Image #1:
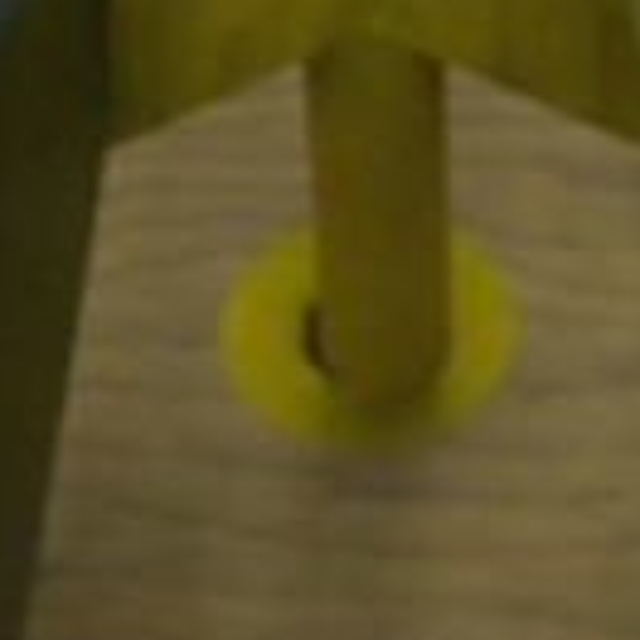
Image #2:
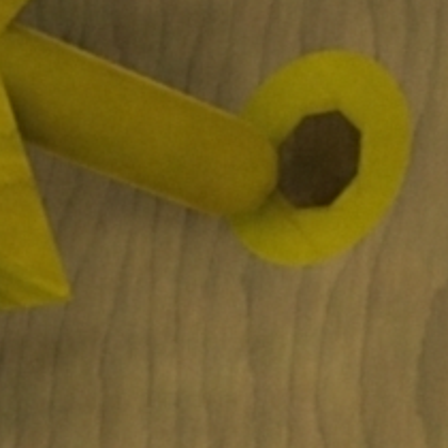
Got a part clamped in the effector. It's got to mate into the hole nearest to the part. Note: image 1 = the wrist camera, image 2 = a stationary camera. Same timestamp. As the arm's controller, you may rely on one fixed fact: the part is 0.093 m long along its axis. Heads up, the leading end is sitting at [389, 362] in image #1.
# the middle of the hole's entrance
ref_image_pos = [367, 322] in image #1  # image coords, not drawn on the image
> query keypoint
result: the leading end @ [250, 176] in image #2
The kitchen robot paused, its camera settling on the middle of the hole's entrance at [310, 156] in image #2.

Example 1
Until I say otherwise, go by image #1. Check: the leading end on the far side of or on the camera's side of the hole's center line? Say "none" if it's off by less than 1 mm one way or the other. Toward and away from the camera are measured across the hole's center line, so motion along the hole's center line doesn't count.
Camera's side
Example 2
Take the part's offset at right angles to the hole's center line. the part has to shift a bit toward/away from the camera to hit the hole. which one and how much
away, 6.1 mm
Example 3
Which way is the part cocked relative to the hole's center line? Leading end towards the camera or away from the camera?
Away
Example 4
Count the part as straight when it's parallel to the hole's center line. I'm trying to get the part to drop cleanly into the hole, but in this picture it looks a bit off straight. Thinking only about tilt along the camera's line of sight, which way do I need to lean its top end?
Away from the camera
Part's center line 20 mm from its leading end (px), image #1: [381, 184]
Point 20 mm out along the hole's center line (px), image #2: [189, 97]
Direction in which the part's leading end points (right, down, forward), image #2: [0.81, 0.28, 0.52]
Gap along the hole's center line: 2.2 mm
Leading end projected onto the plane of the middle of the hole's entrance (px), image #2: [263, 182]
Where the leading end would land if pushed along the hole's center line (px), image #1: [390, 383]
